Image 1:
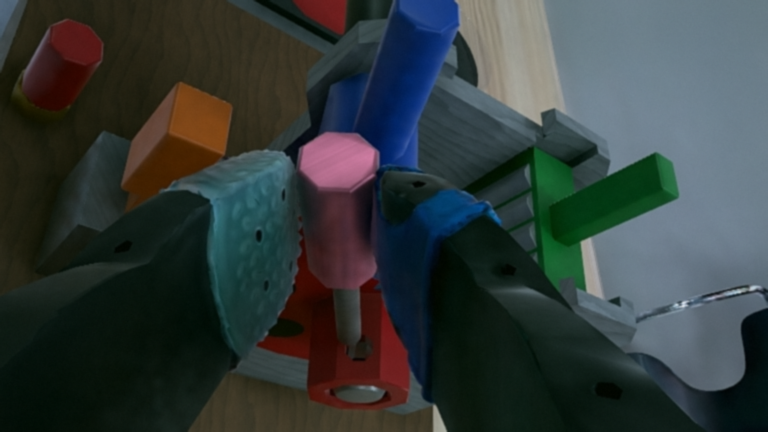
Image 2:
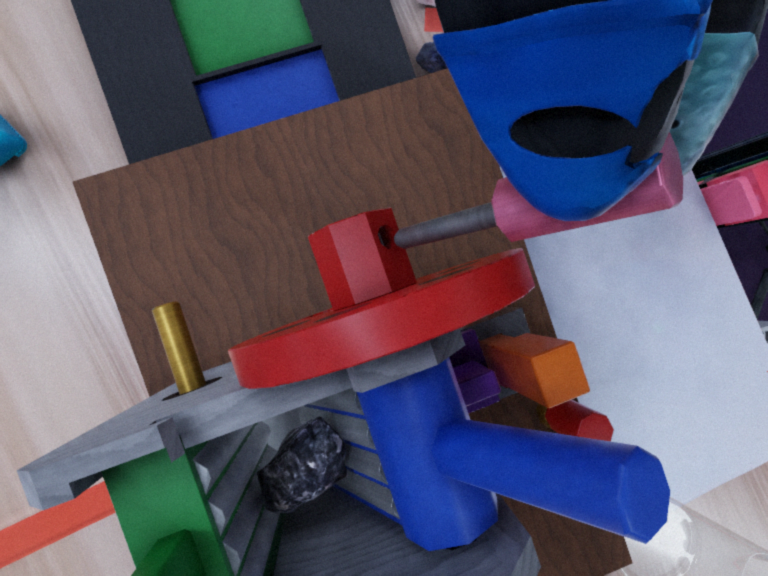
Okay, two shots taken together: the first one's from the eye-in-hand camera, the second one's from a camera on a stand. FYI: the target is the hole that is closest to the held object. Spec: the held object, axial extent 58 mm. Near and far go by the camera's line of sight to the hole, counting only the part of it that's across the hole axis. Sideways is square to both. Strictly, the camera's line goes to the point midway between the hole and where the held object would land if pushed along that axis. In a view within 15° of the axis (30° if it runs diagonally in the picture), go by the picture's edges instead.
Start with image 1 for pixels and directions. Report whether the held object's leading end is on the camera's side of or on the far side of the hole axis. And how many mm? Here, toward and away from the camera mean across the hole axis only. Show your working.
Image 1: leading end at (349, 338), hole at (359, 347)
Image 2: leading end at (397, 240), hole at (387, 236)
Let g be the gap along the axis, d the offset away from image 1's camera, and s the offset to the right in image 1
s ≈ -2.0 mm
In image 1 it looks 1.8 mm out along the axis: 0.35 g + 0.94 d + 0.02 s = 1.8
In image 2 it looks 2.0 mm out along the axis: 0.71 g - 0.03 d - 0.7 s = 2.0
Solving: g = 0.9 mm, d = 1.6 mm
=> Far side, 1.6 mm

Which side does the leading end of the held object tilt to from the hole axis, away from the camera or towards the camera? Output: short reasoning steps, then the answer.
Leading end at (349, 338)
50 mm back along its center line: (339, 192)
If it were straight, that would be at (344, 219)
The difference has a component of 27.8 px away from the camera
At about 5.55 px/mm, that's 27.8 / 5.55 = 5.0 mm
Its back end leans asin(5.0 / 50) = 6° that way, so its leading end points towards the camera
=> Towards

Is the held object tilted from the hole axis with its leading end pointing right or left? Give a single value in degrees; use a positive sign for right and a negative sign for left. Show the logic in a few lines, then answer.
Leading end at (349, 338)
50 mm back along its center line: (339, 192)
If it were straight, that would be at (344, 219)
The difference has a component of 3.9 px left
At about 6.51 px/mm, that's 3.9 / 6.51 = 0.6 mm
Its back end leans asin(0.6 / 50) = 1° that way, so its leading end points right
=> +1

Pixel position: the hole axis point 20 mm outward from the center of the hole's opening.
(358, 309)

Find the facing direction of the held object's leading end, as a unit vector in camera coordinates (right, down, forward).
[-0.01, 0.59, 0.81]

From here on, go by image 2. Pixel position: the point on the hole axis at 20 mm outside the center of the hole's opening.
(450, 209)

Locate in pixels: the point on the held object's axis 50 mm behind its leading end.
(616, 181)

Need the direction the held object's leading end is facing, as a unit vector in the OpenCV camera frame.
[-0.69, 0.11, 0.72]

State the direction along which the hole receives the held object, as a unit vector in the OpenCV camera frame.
[-0.64, 0.20, 0.74]

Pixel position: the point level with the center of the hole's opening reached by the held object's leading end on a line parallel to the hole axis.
(395, 241)

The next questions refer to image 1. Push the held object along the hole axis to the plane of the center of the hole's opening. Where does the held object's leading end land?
(349, 340)

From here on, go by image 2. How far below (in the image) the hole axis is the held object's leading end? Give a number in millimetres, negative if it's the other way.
+1.7

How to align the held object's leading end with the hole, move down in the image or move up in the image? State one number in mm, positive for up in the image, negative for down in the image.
+1.7
